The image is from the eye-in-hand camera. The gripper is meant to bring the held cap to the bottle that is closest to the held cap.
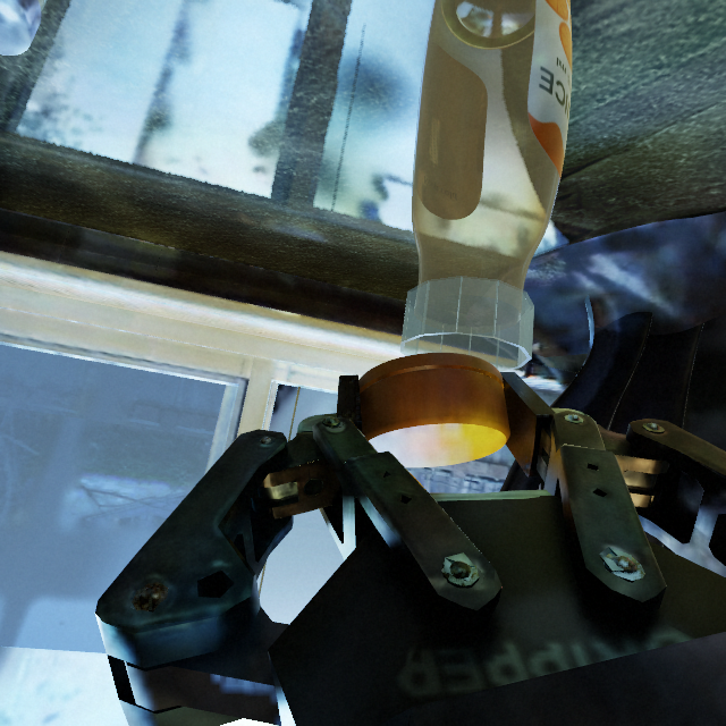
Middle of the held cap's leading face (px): (426, 386)
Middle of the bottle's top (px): (462, 355)
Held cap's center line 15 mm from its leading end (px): (430, 424)
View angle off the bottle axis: 73°
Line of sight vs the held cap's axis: 65°
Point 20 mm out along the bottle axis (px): (458, 407)
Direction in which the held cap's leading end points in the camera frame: [-0.03, -0.87, 0.49]
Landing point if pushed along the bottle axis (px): (430, 352)
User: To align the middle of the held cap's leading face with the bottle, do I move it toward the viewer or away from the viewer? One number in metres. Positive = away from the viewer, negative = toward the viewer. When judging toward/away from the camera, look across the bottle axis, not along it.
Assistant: -0.0010
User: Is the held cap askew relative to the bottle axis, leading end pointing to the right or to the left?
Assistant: Left
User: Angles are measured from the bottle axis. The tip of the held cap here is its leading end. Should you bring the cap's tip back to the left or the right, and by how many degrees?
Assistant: The right, 11°
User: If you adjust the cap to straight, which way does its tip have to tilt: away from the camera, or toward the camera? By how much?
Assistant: Toward the camera, 13 degrees
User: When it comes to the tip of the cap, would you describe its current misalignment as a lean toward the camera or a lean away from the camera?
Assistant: Away
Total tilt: 17°
